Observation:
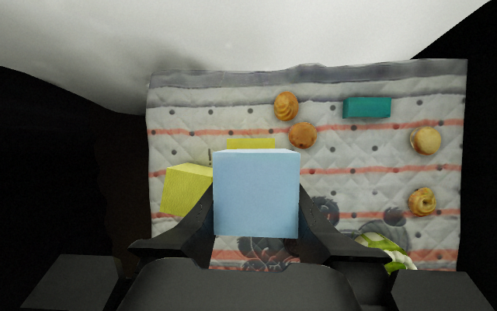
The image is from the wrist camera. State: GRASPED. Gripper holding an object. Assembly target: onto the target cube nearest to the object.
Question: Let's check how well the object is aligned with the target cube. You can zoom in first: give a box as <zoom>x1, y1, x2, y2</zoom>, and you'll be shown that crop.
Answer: <zoom>190, 100, 320, 230</zoom>
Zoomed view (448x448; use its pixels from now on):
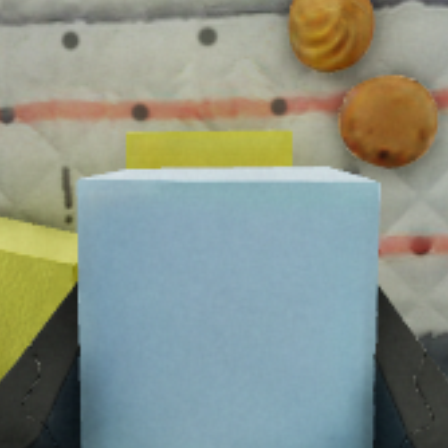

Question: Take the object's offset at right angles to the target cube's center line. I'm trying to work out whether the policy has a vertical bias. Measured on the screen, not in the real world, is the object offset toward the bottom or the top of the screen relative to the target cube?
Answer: Bottom

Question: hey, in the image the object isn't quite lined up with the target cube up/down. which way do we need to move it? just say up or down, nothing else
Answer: up

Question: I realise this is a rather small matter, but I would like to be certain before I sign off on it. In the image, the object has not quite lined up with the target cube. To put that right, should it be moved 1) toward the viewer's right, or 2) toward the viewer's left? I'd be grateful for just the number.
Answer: 2

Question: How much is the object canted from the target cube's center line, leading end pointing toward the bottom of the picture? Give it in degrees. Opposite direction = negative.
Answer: -1

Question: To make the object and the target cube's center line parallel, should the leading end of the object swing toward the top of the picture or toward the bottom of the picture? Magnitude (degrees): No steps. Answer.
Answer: down, 1°
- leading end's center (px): x=227, y=266
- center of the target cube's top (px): x=208, y=213
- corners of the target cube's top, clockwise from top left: x=123, y=130, x=293, y=129, x=292, y=295, x=125, y=294
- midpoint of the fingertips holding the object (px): x=219, y=259
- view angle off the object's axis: 12°
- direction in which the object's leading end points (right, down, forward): [0.05, -0.08, 1.00]

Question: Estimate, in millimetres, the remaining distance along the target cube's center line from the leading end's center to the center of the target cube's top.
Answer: Hard to tell from nearly end-on: probably 29 to 51 mm. A look from the side would settle it.
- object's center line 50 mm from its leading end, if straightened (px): x=226, y=310
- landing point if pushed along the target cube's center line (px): x=228, y=248
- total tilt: 1°
